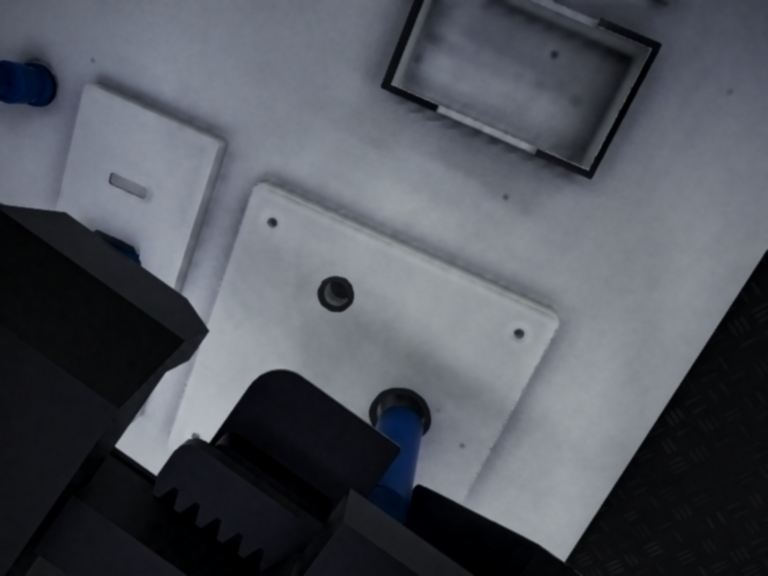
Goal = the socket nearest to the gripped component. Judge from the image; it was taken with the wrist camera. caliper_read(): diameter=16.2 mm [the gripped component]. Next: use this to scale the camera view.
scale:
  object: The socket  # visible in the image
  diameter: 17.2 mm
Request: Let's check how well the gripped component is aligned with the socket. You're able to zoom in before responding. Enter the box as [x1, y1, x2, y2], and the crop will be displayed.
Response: [300, 350, 490, 540]
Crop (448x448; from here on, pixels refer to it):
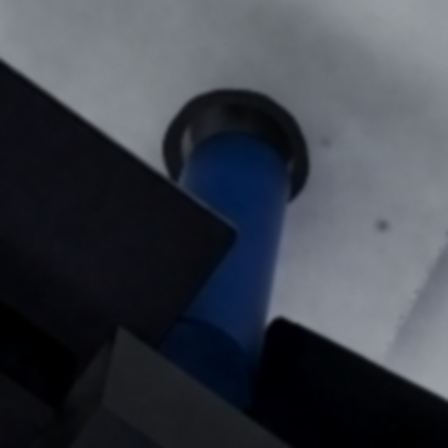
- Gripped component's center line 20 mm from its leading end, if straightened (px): [217, 250]
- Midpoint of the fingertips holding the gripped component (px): [212, 307]
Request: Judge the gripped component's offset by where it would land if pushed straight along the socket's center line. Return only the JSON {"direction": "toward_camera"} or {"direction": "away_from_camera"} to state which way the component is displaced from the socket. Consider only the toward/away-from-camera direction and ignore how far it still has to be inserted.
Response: {"direction": "away_from_camera"}
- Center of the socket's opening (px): [236, 155]
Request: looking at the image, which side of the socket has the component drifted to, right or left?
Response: right
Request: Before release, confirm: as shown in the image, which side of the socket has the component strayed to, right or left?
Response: Right
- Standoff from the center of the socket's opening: 1.7 mm
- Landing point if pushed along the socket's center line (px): [238, 174]
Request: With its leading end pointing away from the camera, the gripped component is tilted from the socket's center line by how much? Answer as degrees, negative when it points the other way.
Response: 0.7
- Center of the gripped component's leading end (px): [236, 179]
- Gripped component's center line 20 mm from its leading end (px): [218, 249]
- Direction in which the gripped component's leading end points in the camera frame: [0.15, -0.25, 0.96]
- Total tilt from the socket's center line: 0.8°
